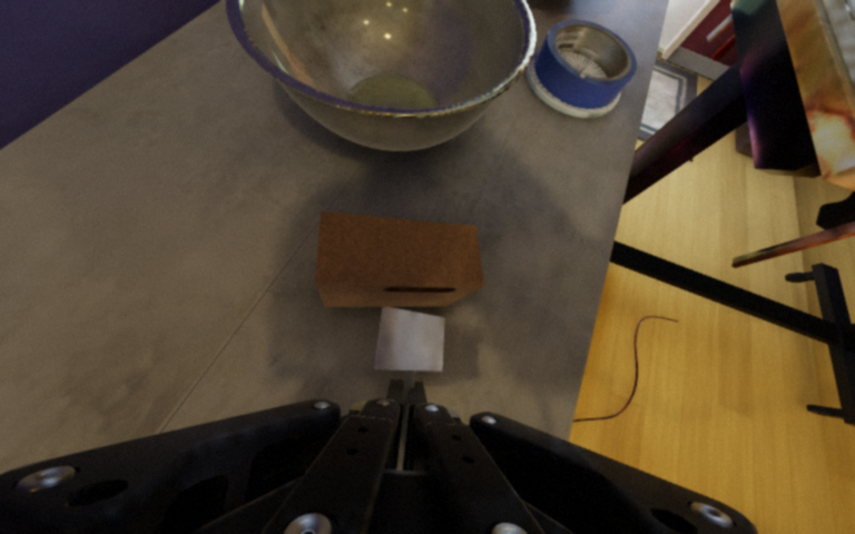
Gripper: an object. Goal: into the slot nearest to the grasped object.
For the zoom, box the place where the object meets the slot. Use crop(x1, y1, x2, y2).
crop(250, 260, 490, 500)
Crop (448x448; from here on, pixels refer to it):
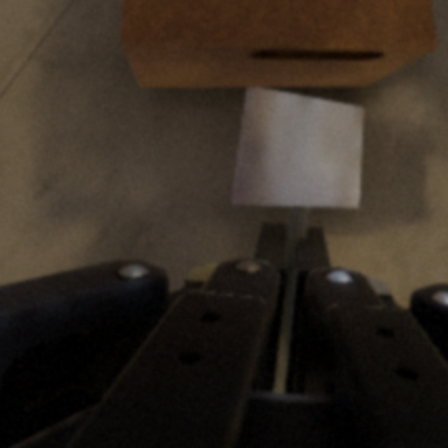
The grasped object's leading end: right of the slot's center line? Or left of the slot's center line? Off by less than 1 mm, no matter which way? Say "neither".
Left
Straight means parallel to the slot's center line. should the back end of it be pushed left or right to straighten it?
right
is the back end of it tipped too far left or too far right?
left
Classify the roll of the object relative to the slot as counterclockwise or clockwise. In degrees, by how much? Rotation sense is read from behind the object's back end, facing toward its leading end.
Clockwise, 23.5°
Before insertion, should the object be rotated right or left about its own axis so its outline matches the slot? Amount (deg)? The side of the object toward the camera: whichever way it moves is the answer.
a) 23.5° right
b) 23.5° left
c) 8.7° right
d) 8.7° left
b
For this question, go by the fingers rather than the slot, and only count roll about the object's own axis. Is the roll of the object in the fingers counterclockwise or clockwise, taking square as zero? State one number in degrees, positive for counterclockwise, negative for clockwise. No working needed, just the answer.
-34.5
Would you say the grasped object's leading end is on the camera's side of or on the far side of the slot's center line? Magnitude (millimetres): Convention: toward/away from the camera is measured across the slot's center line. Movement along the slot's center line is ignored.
Unclear from this view: probably between 6.0 mm to the camera's side and 5.0 mm to the far side. A closer look or another angle would help.
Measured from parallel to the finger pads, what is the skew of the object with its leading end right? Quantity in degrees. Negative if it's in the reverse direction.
-0.9
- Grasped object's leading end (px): (309, 99)
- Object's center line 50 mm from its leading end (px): (290, 312)
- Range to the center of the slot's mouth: 13.4 cm
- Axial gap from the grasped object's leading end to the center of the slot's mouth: 12.0 mm
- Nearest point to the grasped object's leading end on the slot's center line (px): (321, 98)
